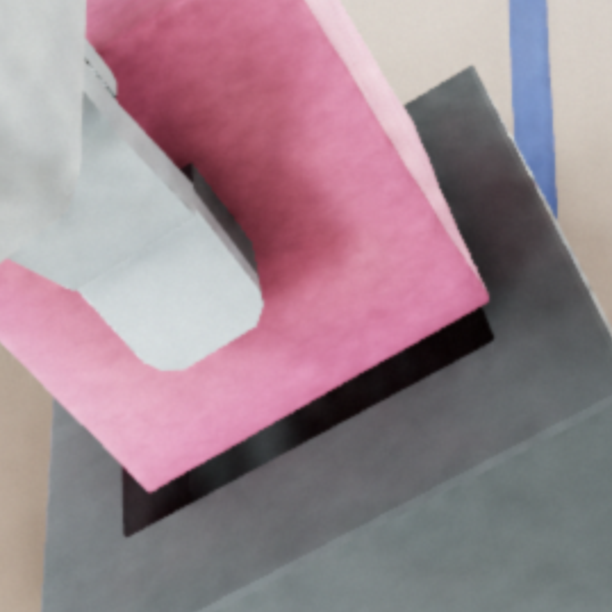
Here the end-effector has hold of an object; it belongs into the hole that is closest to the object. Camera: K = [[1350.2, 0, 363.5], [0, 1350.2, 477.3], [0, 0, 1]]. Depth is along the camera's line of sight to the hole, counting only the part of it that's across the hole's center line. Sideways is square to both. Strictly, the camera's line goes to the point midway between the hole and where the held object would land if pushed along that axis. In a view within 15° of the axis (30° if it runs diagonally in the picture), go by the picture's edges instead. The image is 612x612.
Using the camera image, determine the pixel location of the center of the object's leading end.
(292, 296)
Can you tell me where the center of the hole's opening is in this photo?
(281, 325)
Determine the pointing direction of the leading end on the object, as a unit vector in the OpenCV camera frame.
[0.50, 0.61, 0.61]
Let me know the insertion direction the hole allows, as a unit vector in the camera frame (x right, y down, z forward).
[0.49, 0.63, 0.61]
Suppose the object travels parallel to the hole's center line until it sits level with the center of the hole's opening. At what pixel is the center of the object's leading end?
(298, 304)
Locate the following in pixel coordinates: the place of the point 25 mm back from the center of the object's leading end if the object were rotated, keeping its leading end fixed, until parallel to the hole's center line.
(206, 179)
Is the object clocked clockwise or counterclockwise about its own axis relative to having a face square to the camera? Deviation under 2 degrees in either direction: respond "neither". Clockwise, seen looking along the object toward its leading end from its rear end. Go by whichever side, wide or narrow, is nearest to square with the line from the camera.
clockwise
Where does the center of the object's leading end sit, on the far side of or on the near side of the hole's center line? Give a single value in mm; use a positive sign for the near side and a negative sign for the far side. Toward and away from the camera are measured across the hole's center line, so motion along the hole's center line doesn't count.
-2.2
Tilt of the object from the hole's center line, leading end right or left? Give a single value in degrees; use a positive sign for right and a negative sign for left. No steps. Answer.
1
